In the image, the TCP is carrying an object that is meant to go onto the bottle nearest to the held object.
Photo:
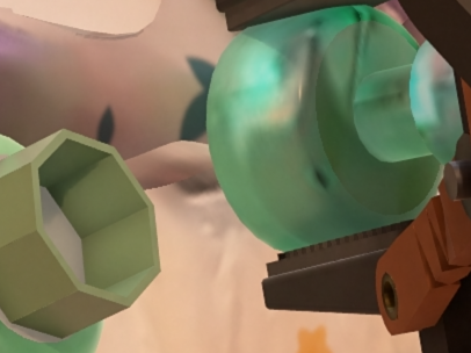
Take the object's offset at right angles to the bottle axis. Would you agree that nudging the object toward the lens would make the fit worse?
No
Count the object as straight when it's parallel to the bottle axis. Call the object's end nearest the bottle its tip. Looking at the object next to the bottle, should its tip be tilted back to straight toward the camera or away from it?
Its tip should be tilted back toward the camera.
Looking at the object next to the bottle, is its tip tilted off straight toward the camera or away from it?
Its tip is tilted off away from the camera.
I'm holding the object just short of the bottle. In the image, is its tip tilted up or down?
Up
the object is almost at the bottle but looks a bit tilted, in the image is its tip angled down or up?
its tip is angled up.
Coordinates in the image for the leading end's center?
(283, 138)
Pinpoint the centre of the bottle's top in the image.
(96, 217)
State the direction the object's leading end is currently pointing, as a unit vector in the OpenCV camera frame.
[-0.73, 0.16, 0.67]
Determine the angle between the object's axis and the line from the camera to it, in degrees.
50
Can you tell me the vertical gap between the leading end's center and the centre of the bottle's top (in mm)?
35
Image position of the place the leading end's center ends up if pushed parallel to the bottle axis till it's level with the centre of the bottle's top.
(107, 224)
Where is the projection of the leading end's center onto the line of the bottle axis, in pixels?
(273, 130)
